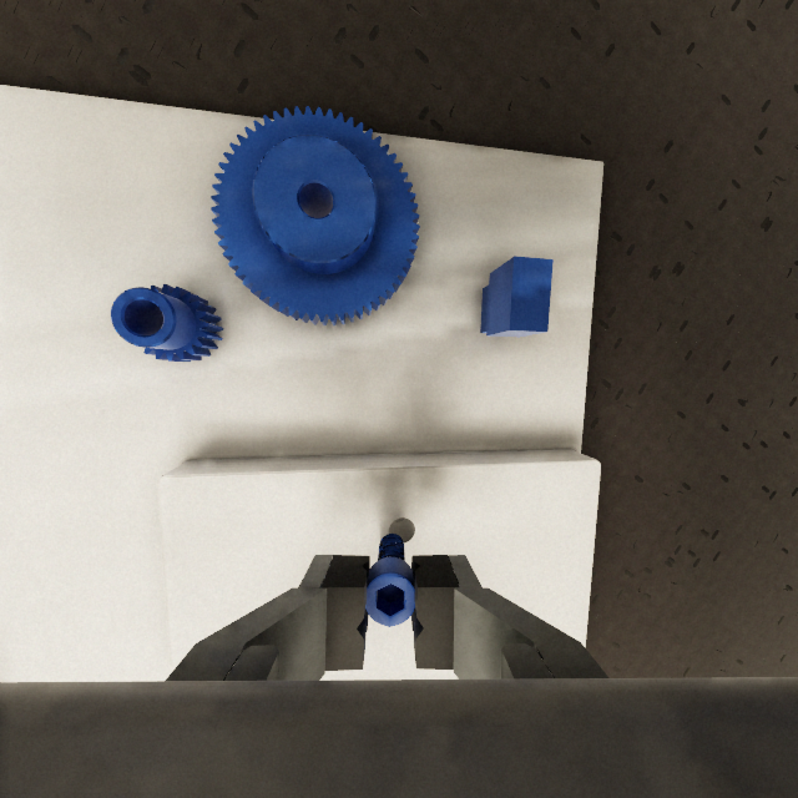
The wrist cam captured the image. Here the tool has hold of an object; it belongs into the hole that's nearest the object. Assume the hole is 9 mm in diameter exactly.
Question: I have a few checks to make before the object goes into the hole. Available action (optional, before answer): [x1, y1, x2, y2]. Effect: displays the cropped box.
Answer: [320, 480, 480, 640]
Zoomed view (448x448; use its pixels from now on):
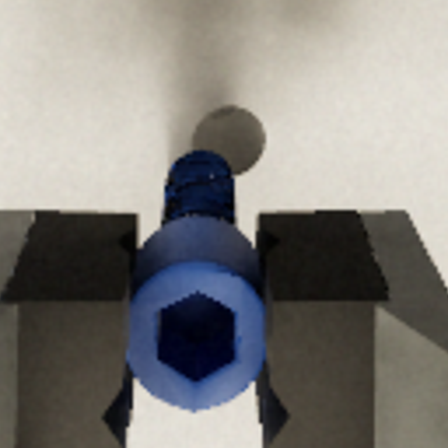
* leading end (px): (200, 182)
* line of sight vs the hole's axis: 31.2°
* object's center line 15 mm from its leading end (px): (198, 251)
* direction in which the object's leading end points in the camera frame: [-0.01, 0.03, 1.00]
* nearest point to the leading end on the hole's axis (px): (231, 151)
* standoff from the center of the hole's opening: 2.1 mm
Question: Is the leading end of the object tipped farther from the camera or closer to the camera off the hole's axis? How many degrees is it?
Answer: 9.3° farther
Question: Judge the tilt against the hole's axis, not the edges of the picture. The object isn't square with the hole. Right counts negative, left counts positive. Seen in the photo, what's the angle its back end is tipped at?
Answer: 5.5°
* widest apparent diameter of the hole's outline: 75 px
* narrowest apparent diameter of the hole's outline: 67 px
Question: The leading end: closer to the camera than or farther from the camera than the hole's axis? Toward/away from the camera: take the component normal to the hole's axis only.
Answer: farther
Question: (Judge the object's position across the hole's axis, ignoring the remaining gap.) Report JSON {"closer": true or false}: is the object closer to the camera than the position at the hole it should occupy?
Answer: {"closer": false}
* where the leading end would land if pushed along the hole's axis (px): (198, 172)
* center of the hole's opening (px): (229, 142)
